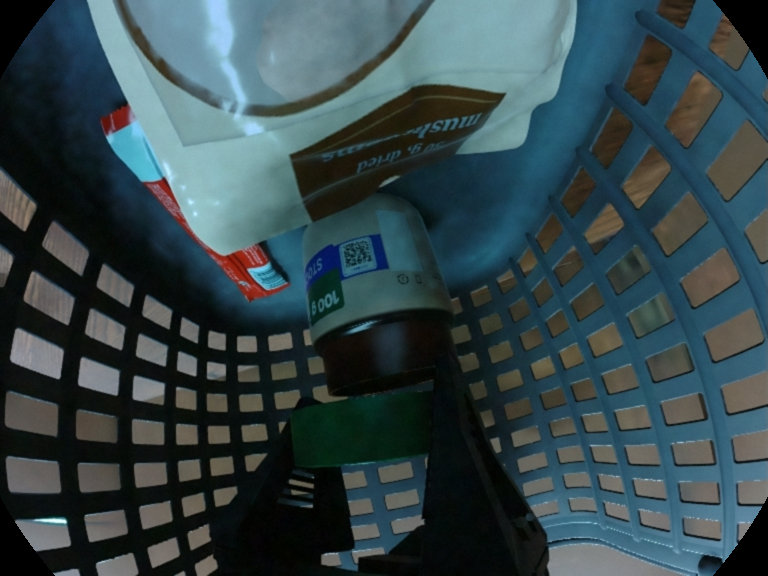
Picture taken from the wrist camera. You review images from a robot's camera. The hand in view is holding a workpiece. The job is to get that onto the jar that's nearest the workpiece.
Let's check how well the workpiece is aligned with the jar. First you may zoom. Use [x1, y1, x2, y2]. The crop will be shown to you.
[210, 260, 510, 560]
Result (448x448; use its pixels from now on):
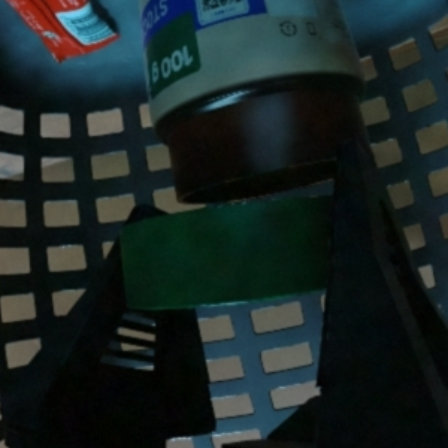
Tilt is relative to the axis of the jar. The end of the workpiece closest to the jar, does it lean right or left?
It leans right.
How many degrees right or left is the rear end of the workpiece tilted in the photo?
4° left.
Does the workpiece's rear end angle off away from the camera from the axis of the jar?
no
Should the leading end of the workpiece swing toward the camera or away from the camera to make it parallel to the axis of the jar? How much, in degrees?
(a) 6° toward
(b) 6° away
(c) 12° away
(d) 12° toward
a
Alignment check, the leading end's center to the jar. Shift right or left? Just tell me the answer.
right
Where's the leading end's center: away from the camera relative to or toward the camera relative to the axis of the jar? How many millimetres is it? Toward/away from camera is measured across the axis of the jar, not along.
Can't tell exactly from this view: somewhere between 21.0 mm toward and 5.0 mm toward. I'd look again from closer, or from another side.
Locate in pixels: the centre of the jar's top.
(276, 184)
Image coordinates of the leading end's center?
(244, 224)
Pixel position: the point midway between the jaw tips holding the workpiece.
(244, 188)
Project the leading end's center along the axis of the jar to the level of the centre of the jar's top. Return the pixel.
(236, 189)
